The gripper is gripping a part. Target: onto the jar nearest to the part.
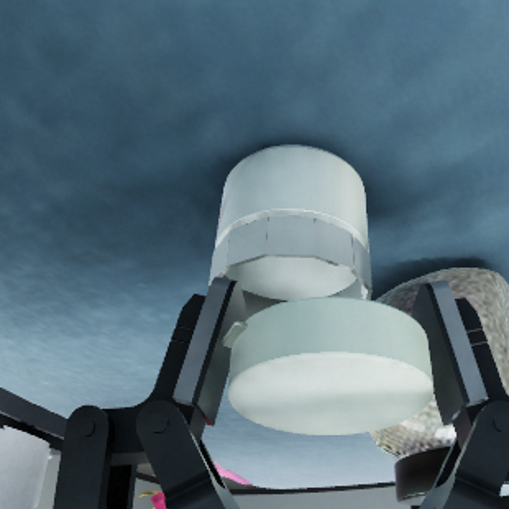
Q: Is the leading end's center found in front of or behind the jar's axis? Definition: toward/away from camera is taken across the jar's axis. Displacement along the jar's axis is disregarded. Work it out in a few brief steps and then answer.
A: Leading end at [329, 350], jar at [290, 299]
Gap along the axis ≈ 22.2 mm
Pushed straight on, it lands at [328, 281]
Its miss has a component of 18.9 px toward the viewer
Scale that way ≈ 1.63 px/mm
Offset = 18.9 / 1.63 = 11.6 mm
Answer: in front
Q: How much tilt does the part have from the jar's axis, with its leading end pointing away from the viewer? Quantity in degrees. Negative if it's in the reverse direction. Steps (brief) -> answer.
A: If it were straight, the part would be seen about 67° from end-on
It's seen about 62° from end-on
Its back end leans 67 - 62 = 5° toward the viewer, so its leading end points away from the viewer
Answer: 5
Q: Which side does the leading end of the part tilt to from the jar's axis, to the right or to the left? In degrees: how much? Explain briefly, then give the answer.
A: Leading end at [329, 350]
10 mm back along its center line: [330, 382]
If it were straight, that would be at [330, 384]
The difference has a component of 0.2 px to the left
At about 3.75 px/mm, that's 0.2 / 3.75 = 0.1 mm
Its back end leans asin(0.1 / 10) = 1° that way, so its leading end points to the right
Answer: right, 1°
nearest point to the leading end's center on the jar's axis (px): [288, 365]
